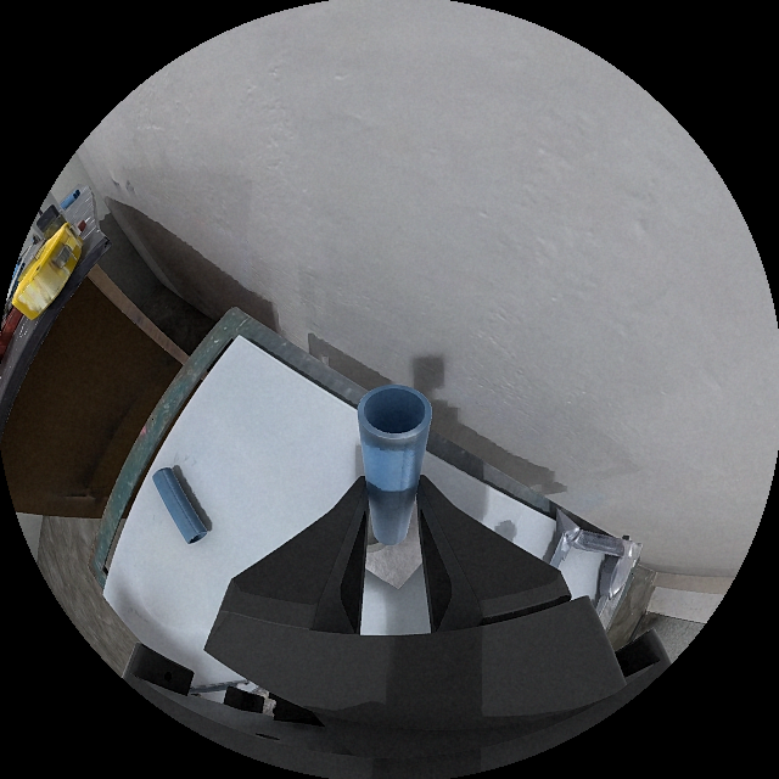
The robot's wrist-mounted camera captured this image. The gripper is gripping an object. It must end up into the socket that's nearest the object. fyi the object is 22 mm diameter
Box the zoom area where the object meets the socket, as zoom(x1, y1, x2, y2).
zoom(310, 450, 470, 610)
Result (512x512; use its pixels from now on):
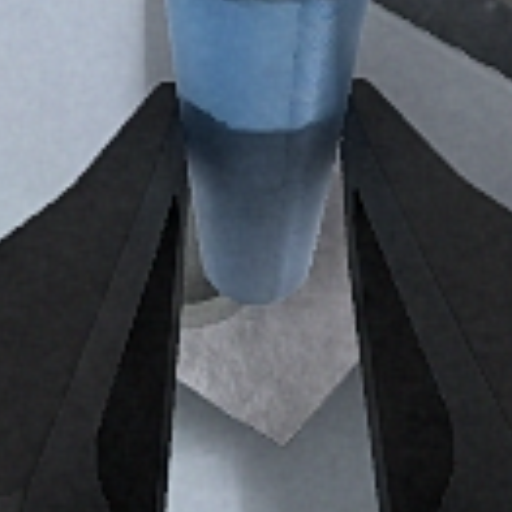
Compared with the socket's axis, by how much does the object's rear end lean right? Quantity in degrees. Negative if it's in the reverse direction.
-3
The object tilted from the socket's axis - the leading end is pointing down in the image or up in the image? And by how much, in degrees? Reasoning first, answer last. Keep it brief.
Leading end at (256, 254)
50 mm back along its center line: (260, 157)
If it were straight, that would be at (282, 307)
The difference has a component of 145.3 px up in the image
At about 6.51 px/mm, that's 145.3 / 6.51 = 22.3 mm
Its rear end leans asin(22.3 / 50) = 26° that way, so its leading end points down in the image
So: 26° down
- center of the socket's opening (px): (186, 253)
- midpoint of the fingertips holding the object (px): (263, 115)
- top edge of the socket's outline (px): (186, 189)
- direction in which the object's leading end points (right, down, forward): [-0.01, 0.73, 0.68]
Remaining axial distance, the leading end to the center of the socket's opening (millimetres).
Hard to tell from nearly end-on: roughly 0 to 14 mm. A look from the side would help.
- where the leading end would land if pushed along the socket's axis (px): (254, 249)
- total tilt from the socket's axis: 27°
